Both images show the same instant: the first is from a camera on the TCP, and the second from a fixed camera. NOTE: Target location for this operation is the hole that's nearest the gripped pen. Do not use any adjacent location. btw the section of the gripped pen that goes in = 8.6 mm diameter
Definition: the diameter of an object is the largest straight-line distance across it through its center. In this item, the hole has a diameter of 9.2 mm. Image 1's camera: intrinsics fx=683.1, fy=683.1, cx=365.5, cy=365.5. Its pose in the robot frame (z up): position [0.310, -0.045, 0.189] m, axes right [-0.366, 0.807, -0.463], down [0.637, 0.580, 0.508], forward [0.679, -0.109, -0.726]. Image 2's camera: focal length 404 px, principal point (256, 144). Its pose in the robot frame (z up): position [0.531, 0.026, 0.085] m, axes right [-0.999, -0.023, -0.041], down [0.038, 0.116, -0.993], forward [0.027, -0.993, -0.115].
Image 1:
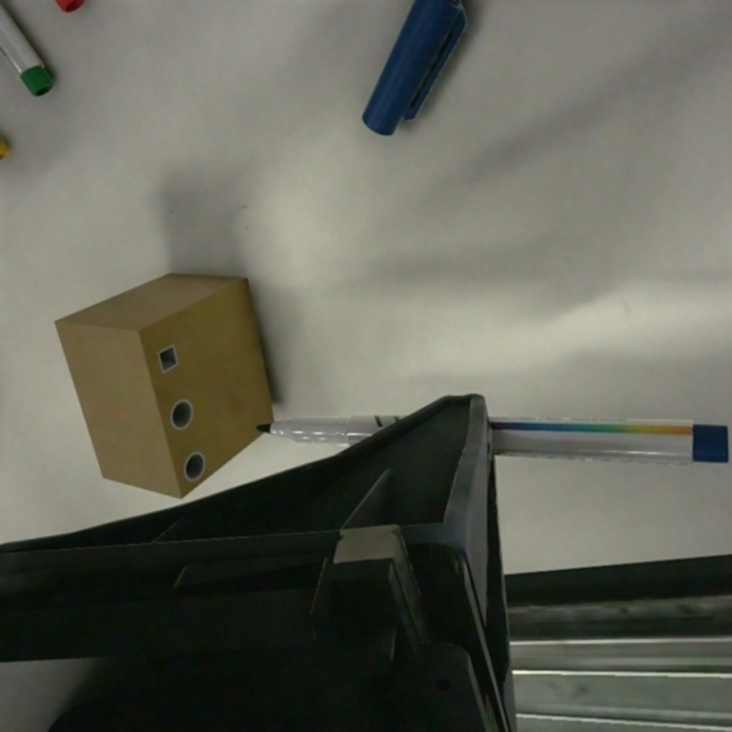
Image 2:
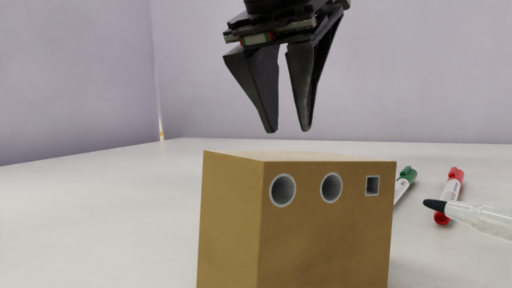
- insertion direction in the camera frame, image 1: [-0.87, -0.11, 0.48]
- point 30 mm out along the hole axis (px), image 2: (405, 204)
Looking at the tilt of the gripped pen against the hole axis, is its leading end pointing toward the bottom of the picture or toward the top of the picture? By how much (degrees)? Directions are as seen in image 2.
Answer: 3° up
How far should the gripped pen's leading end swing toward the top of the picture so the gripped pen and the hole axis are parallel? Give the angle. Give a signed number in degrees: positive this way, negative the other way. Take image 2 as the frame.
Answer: -3
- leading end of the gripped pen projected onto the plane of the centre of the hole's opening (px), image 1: (177, 413)
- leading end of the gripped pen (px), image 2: (423, 201)
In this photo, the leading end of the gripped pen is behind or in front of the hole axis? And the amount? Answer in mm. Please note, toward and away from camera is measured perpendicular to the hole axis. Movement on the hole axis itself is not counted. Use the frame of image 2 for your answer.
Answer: 1.1 mm behind
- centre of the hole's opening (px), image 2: (331, 187)
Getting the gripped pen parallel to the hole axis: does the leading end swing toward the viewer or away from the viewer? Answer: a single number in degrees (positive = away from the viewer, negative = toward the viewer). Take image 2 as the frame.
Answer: 7
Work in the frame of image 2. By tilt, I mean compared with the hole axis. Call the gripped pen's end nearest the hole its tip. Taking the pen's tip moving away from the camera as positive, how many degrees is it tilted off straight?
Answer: -7°
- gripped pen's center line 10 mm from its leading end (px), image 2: (459, 211)
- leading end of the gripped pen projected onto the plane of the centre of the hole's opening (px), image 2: (334, 183)
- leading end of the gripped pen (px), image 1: (256, 428)
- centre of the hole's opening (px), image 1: (181, 414)
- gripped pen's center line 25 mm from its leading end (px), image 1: (321, 430)
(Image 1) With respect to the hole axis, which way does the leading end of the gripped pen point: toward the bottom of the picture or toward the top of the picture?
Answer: down
